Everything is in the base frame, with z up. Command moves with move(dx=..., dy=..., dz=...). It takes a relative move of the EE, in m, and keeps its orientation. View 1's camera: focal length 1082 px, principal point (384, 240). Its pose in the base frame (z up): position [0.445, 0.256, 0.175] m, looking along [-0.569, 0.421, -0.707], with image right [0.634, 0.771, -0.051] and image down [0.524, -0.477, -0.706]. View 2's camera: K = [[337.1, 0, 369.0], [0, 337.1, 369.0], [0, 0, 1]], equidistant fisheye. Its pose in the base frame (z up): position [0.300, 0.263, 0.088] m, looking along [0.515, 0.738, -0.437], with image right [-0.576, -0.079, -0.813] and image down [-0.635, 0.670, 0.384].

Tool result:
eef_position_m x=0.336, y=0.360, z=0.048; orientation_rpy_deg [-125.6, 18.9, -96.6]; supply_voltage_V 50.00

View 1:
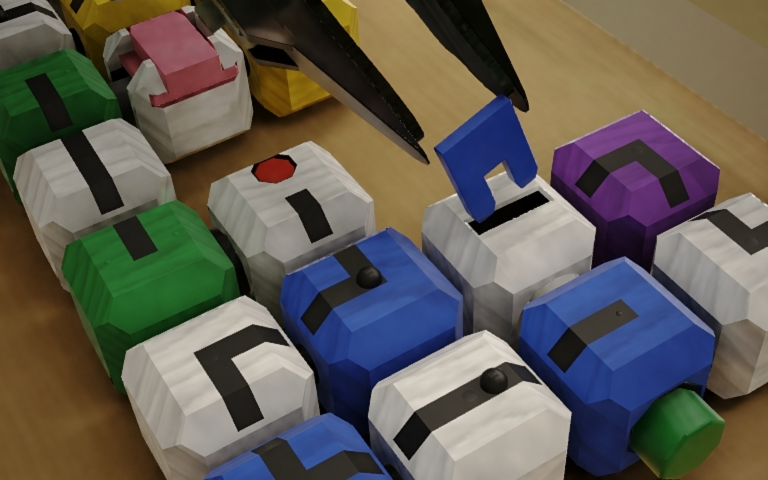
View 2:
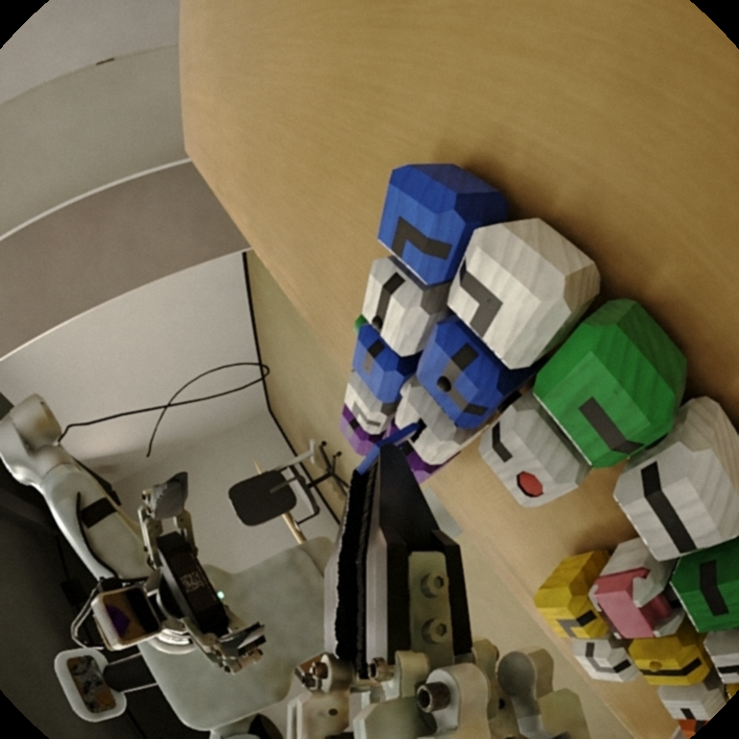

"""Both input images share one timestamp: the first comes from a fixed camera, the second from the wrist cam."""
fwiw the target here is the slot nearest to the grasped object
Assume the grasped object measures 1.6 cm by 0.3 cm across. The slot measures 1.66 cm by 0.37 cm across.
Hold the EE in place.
move(dx=0.000, dy=0.000, dz=0.000)

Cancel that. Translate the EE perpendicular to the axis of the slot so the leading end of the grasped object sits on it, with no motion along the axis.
move(dx=0.000, dy=0.001, dz=0.000)
